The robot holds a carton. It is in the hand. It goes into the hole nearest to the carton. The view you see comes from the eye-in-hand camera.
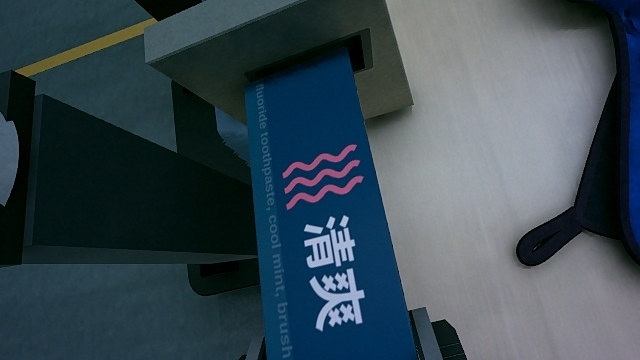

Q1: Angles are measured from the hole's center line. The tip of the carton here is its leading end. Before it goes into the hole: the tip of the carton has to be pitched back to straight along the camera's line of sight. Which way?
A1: Toward the lens
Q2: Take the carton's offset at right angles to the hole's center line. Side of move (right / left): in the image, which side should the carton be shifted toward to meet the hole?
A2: Right
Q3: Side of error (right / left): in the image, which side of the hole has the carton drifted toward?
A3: Left
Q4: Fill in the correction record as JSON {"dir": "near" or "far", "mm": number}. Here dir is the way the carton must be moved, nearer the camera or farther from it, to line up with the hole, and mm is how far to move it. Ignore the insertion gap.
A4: {"dir": "near", "mm": 1.9}
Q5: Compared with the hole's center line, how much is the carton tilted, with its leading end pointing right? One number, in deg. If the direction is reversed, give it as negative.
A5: 1
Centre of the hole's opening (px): [310, 70]
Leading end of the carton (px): [300, 84]
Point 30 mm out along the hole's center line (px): [321, 126]
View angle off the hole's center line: 59°
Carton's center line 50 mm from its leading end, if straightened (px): [317, 181]
